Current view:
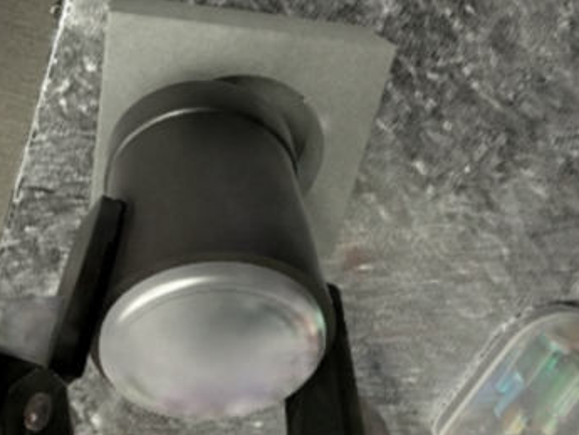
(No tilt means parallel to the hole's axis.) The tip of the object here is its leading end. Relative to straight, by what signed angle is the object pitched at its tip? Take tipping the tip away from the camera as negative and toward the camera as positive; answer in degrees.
+3.7°

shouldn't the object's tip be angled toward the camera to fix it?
no

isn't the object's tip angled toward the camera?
yes

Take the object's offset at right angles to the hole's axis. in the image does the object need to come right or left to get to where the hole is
right

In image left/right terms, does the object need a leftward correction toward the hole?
No

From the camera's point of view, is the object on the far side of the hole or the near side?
The near side

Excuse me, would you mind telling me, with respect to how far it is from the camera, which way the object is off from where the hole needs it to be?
Too near the camera

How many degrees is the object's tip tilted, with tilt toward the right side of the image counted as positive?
5.4°
